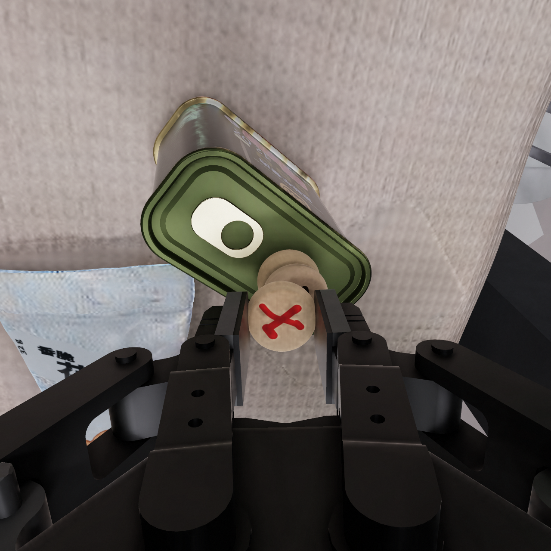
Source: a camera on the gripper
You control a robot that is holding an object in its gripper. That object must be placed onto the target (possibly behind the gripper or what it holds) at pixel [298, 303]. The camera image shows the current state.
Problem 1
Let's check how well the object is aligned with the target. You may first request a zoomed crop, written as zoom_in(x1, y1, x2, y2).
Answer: zoom_in(220, 220, 380, 380)
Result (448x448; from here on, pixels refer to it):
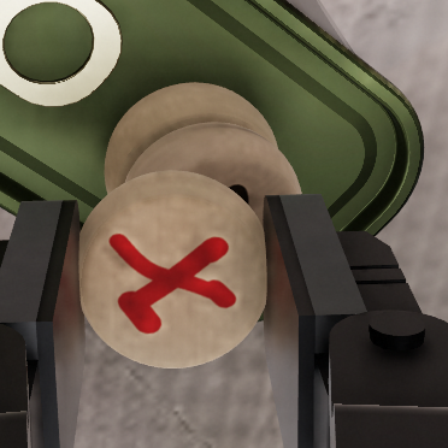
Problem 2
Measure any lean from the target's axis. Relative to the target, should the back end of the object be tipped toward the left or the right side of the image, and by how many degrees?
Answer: Toward the right side, 5 degrees
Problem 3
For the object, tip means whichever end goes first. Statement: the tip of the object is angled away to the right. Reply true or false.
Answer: true
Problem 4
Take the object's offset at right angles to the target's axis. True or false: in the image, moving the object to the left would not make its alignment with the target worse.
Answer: False
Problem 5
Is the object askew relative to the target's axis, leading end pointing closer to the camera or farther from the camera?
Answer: Farther
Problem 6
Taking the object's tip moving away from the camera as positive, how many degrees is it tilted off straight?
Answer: 17°
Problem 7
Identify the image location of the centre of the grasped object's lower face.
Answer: x=172, y=254
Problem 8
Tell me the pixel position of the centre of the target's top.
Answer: x=219, y=233
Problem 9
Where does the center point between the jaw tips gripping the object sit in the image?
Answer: x=174, y=293
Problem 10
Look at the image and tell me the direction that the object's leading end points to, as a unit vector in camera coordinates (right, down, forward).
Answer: [0.00, -0.29, 0.96]
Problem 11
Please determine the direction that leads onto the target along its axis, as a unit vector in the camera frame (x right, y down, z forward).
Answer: [-0.17, -0.52, 0.84]
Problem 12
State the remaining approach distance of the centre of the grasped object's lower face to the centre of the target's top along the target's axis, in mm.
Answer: 3.4 mm
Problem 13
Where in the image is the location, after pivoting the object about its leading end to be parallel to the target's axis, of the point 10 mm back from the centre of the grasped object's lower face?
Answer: x=186, y=302
